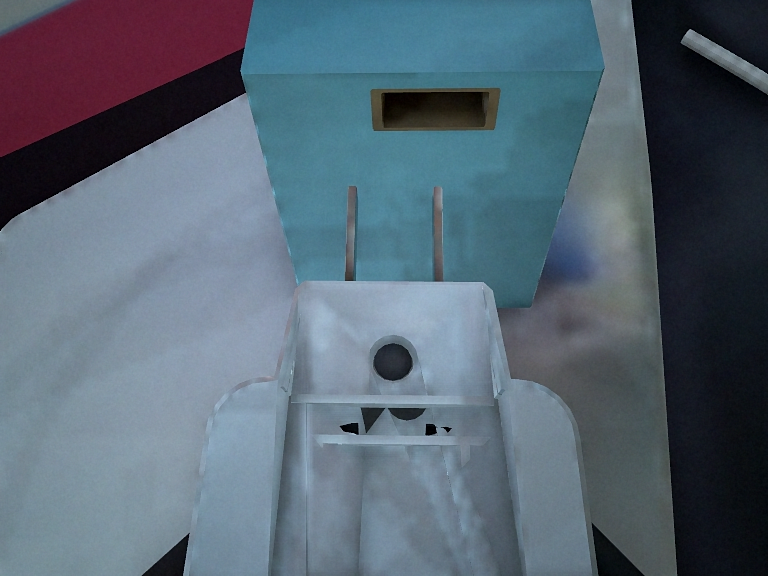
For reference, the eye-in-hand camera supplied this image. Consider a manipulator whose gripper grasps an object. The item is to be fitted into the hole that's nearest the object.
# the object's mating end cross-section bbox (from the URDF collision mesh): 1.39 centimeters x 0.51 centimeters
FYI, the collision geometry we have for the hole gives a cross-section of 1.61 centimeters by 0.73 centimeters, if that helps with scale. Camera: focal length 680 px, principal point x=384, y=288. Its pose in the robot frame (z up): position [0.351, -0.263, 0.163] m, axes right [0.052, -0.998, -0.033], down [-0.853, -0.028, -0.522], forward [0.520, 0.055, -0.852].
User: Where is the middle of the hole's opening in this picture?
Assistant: x=434, y=110

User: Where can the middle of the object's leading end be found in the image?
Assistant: x=395, y=193

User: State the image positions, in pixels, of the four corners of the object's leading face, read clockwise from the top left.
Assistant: x=347, y=185, x=442, y=185, x=440, y=201, x=350, y=200

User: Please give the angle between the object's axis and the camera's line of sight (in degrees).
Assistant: 63°

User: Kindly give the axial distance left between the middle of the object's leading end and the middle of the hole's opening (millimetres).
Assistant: 12 mm

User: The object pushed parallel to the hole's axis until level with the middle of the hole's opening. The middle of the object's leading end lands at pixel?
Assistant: x=396, y=135

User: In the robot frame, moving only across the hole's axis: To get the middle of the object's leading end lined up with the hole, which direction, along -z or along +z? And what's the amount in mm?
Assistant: +z, 5 mm

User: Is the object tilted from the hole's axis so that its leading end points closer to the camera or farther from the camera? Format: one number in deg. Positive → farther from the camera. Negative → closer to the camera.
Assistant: -12

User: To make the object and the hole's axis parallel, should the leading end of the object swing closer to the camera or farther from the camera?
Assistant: farther

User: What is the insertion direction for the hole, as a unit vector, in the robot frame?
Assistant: [1.00, 0.03, 0.00]

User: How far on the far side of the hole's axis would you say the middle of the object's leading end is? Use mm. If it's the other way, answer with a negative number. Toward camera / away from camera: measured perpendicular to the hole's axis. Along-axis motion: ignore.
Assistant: 5

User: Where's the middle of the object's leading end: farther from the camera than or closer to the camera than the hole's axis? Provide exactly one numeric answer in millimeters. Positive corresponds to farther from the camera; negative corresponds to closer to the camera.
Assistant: 5

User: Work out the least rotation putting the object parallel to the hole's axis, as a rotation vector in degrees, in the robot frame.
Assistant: [0, 12, 0]

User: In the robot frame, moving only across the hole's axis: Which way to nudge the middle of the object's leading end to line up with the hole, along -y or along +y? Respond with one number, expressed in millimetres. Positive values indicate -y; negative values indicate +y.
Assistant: 6

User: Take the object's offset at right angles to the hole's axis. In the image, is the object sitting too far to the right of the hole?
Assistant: No

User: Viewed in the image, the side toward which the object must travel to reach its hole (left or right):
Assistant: Right

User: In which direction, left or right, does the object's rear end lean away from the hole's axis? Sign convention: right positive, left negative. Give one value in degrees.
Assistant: 0
